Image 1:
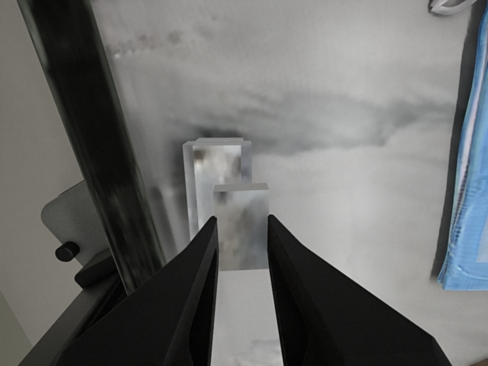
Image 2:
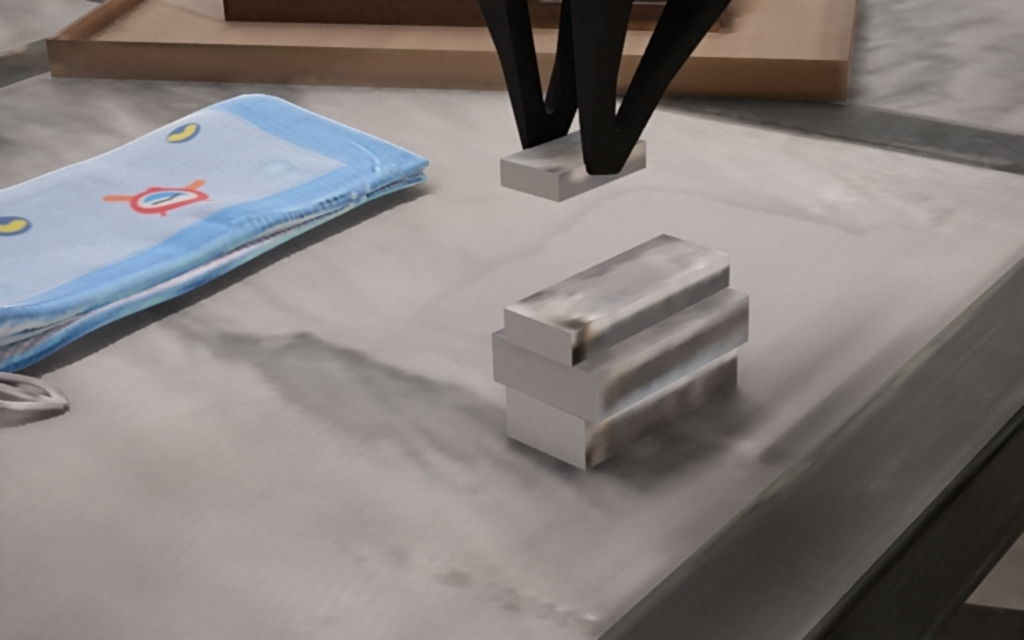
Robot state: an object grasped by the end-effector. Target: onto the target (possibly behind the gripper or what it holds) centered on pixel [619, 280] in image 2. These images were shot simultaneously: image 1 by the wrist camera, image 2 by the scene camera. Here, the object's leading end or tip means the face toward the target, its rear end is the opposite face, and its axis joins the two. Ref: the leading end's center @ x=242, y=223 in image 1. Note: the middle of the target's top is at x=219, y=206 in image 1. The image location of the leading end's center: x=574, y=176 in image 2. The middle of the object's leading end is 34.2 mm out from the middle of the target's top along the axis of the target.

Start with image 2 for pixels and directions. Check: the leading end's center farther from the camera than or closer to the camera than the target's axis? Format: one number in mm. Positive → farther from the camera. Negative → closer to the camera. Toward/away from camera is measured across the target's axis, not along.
+5.8
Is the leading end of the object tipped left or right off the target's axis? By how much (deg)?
1° left
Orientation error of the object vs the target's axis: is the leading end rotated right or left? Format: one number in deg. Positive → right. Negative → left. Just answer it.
-1
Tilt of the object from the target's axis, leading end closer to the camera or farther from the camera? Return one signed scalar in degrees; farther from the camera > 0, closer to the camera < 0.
-2
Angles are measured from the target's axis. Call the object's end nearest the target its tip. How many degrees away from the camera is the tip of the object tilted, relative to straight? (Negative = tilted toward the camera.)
-2°
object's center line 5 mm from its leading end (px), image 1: x=242, y=228
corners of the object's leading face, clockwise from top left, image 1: x=214, y=184, x=266, y=182, x=266, y=257, x=220, y=259
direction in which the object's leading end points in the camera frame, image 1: [-0.03, -0.33, 0.94]
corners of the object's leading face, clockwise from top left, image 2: x=500, y=186, x=588, y=152, x=646, y=167, x=559, y=202
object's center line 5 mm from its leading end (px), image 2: x=574, y=161
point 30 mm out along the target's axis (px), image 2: x=619, y=194
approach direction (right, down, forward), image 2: [0.04, 0.90, 0.43]
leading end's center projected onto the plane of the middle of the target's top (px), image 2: x=576, y=274
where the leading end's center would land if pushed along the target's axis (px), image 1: x=241, y=198
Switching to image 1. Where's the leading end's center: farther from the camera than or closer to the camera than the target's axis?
closer
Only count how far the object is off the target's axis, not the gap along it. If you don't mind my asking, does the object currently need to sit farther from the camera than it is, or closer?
farther
